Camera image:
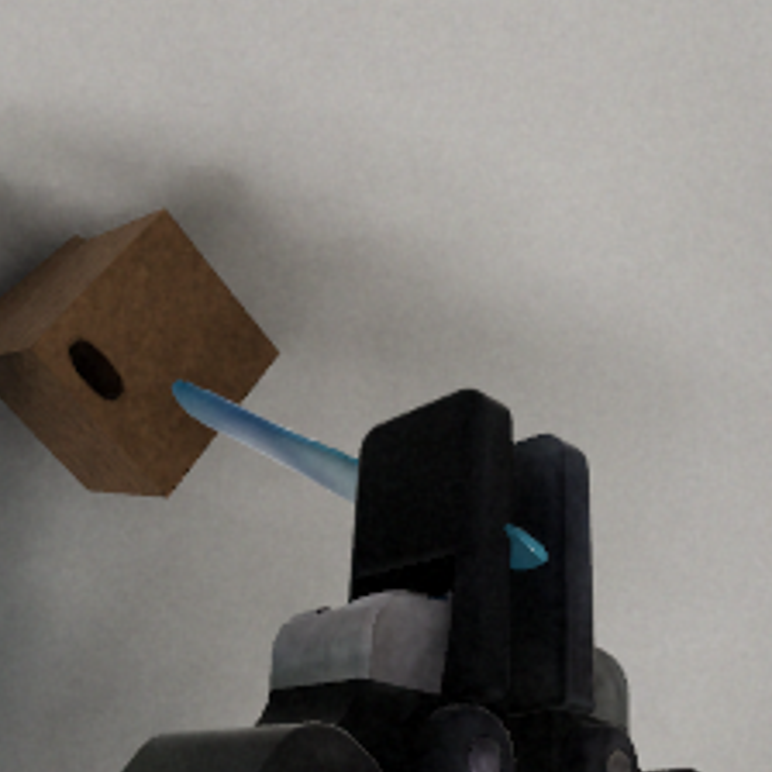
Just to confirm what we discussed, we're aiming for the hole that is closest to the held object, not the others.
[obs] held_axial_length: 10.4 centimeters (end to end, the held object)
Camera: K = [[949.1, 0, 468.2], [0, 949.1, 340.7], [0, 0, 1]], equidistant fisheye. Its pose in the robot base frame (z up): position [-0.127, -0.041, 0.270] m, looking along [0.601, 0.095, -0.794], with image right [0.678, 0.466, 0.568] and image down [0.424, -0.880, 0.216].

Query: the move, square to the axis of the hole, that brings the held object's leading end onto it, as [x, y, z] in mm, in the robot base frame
[-10.8, 2.2, -0.1]
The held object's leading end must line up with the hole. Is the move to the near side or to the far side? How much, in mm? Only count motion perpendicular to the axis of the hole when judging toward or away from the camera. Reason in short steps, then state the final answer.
Leading end at (179, 395), hole at (96, 370)
Gap along the axis ≈ 20.6 mm
Pushed straight in, it lands at (133, 399)
Its miss has a component of 33.3 px to the far side
Scale that way ≈ 4.0 px/mm
Offset = 33.3 / 4.0 = 8.3 mm
Final answer: near side, 8.3 mm
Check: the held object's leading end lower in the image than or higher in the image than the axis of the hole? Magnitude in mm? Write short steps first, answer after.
Leading end at (179, 395), hole at (96, 370)
Gap along the axis ≈ 20.6 mm
Pushed straight in, it lands at (133, 399)
Its miss has a component of 33.1 px toward the bottom of the picture
Scale that way ≈ 4.59 px/mm
Offset = 33.1 / 4.59 = 7.2 mm
Final answer: lower, 7.2 mm
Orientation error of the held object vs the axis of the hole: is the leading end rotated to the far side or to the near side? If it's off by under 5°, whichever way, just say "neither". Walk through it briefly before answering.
Leading end at (179, 395)
50 mm back along its center line: (307, 458)
If it were straight, that would be at (335, 381)
The difference has a component of 30.5 px to the near side
At about 4.81 px/mm, that's 30.5 / 4.81 = 6.3 mm
Its tail end leans asin(6.3 / 50) = 7° that way, so its leading end points to the far side
Final answer: far side
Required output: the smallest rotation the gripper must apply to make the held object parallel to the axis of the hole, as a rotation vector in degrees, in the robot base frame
[-15, 0, 1]
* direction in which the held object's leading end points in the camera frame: [-0.66, -0.15, 0.74]
